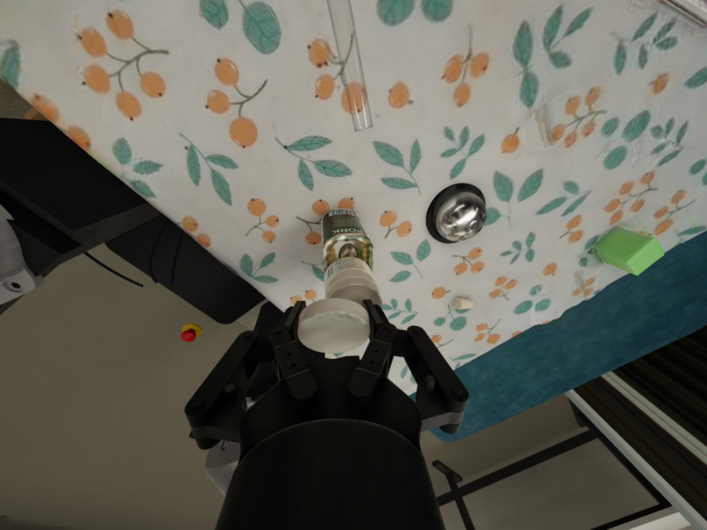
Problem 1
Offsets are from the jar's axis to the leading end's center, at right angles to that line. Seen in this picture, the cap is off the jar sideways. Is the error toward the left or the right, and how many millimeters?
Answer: Toward the left, 18 mm
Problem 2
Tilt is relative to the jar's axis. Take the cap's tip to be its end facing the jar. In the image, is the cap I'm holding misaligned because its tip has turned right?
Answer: Yes
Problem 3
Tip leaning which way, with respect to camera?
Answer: Toward the camera.
